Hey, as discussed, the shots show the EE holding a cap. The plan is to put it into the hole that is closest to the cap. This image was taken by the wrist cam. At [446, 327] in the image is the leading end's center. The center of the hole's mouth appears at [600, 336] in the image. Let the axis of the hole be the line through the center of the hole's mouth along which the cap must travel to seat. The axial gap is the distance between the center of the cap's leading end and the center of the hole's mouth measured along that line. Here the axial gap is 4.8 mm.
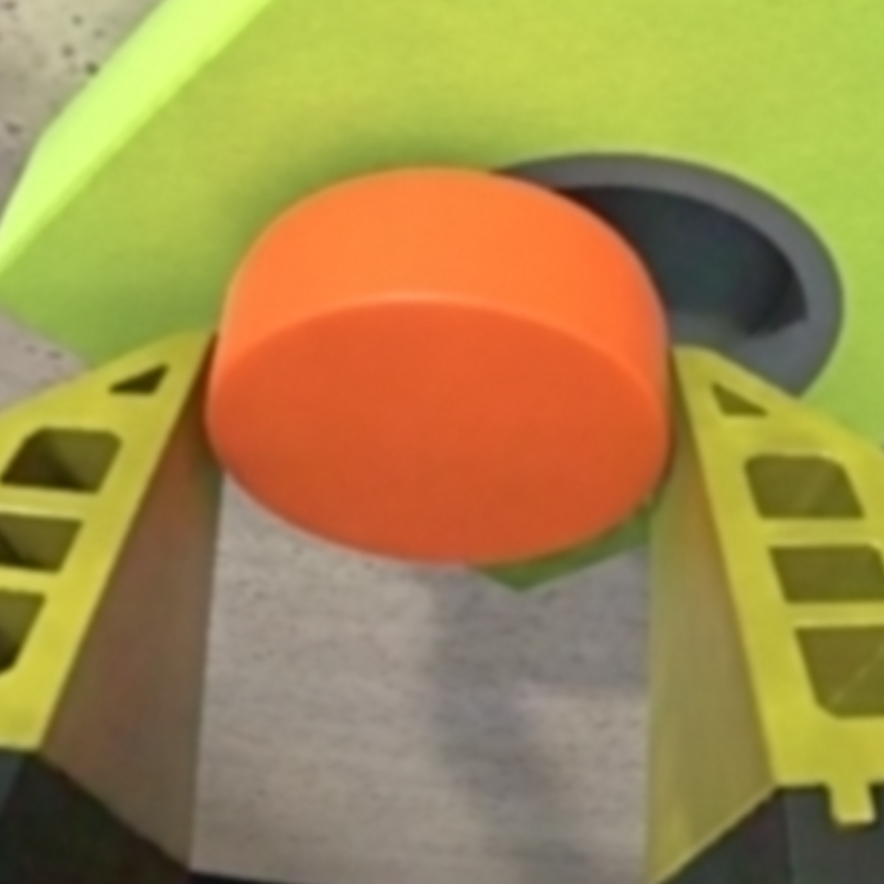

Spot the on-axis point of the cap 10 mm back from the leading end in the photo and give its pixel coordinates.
[440, 395]
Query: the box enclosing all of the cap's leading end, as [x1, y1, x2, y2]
[237, 168, 657, 448]
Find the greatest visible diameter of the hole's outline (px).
415
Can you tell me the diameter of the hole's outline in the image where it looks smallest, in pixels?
264
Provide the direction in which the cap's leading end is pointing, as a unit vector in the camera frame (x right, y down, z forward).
[0.06, -0.72, 0.69]
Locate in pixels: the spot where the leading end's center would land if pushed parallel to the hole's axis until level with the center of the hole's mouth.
[448, 297]
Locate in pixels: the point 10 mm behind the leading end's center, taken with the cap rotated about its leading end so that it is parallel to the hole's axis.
[439, 396]
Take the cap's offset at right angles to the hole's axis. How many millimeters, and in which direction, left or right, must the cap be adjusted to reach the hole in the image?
18.8 mm, right
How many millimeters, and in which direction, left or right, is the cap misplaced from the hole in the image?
18.8 mm, left
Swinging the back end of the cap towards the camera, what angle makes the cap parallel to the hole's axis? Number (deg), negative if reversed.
-1
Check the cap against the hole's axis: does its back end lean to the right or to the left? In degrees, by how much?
1° right
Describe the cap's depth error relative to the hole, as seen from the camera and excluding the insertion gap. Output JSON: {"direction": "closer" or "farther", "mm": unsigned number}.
{"direction": "closer", "mm": 6.5}
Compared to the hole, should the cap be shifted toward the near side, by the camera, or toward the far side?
Toward the far side, 6.5 mm.
